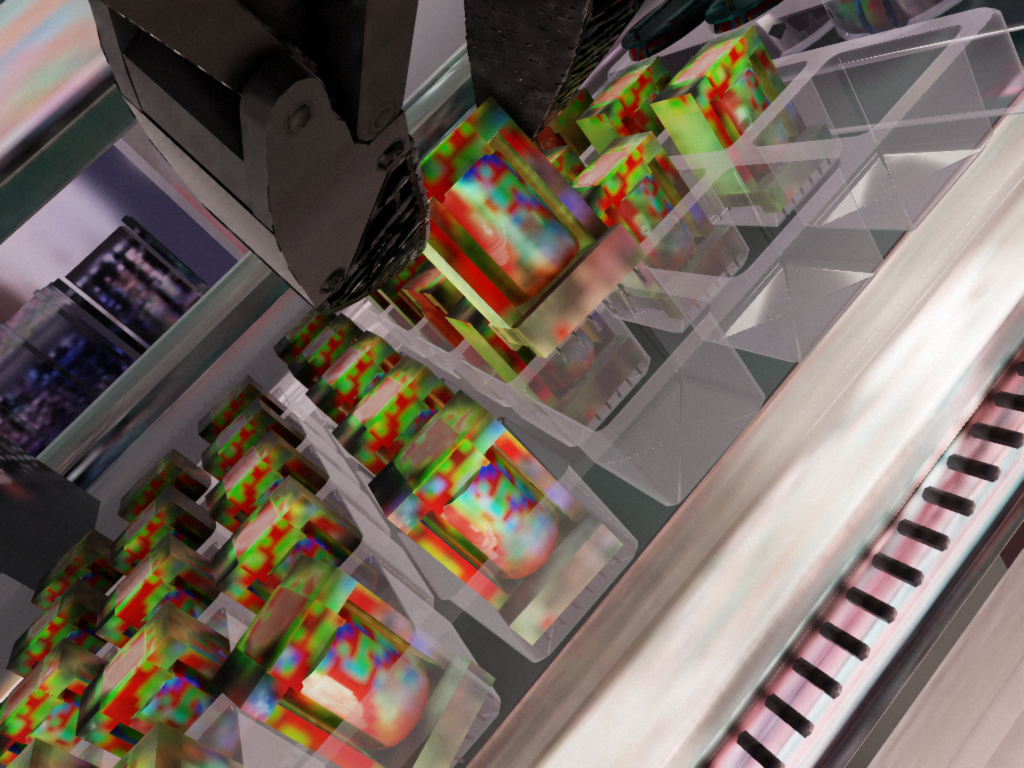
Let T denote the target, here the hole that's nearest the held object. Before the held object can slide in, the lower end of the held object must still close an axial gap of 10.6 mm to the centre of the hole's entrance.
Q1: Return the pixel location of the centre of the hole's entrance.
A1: (609,352)

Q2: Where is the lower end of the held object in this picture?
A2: (587,321)

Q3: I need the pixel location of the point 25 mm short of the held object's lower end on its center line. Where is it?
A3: (516,245)

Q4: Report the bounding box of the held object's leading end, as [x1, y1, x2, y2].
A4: [534, 280, 649, 364]

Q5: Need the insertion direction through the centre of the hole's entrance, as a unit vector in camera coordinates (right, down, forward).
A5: [0.61, 0.65, 0.45]

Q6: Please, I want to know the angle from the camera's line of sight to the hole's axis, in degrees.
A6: 60

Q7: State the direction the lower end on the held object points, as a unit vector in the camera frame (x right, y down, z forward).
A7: [0.69, 0.69, 0.22]

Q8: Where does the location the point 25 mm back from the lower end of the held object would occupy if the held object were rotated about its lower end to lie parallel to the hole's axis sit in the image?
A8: (524,244)

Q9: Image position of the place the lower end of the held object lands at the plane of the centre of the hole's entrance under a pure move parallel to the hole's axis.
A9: (611,350)

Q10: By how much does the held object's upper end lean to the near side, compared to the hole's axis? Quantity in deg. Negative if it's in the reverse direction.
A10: -14

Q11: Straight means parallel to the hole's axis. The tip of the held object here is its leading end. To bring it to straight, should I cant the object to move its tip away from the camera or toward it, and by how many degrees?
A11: Tip away from the camera, 14°

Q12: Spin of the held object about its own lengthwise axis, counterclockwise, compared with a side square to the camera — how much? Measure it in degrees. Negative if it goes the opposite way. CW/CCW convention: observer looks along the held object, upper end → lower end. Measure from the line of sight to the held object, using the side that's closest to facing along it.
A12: +13

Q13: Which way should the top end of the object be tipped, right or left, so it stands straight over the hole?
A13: It should be tipped right.

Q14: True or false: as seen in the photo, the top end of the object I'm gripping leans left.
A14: True

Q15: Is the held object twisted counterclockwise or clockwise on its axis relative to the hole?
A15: Clockwise

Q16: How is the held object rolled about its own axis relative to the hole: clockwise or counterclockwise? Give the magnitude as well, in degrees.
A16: 4° clockwise
